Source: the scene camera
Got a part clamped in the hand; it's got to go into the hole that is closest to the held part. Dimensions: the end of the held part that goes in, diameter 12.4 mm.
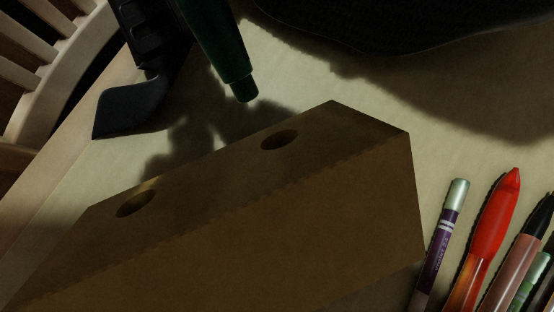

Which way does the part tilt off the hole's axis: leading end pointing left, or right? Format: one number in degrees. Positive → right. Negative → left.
2.7
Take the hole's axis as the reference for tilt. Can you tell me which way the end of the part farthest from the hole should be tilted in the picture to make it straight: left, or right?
Right
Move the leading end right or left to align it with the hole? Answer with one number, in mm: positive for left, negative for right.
-4
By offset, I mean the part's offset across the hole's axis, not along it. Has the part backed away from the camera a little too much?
Yes
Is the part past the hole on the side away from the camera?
Yes
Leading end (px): (249, 99)
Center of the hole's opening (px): (278, 139)
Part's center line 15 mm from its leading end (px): (228, 55)
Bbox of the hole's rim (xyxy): [260, 129, 298, 150]
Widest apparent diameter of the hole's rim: 40 px
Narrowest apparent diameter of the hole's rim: 15 px
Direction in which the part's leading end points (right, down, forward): [0.39, 0.80, 0.46]
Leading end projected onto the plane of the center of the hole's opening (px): (265, 135)
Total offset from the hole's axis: 9 mm
